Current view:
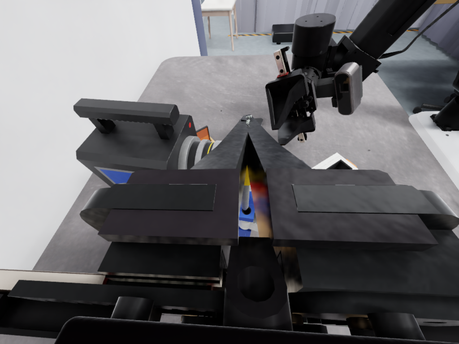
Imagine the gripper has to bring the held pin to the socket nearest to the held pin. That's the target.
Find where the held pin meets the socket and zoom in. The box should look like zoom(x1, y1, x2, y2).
zoom(200, 150, 300, 250)
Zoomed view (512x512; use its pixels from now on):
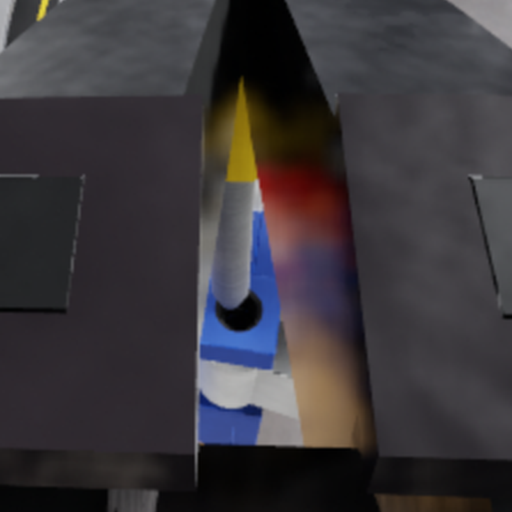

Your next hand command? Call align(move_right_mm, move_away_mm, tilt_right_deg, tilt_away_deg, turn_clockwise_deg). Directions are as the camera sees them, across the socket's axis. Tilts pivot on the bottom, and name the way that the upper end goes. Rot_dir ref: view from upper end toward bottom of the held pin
align(1.8, 0.4, 1, -3, 0)

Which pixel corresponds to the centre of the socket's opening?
[238, 309]

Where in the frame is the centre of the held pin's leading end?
[229, 299]

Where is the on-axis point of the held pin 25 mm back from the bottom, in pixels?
[231, 232]

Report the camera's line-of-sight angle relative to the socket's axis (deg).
22 deg

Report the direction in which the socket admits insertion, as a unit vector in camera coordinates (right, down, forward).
[0.05, 0.56, 0.82]

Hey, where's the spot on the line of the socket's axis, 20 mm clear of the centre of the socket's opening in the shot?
[241, 265]

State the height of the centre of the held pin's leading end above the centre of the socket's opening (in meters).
0.0053 m

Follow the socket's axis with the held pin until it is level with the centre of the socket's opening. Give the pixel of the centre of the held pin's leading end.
[229, 310]

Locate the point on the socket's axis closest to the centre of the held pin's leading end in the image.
[239, 298]

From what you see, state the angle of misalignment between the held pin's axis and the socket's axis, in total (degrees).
4 deg
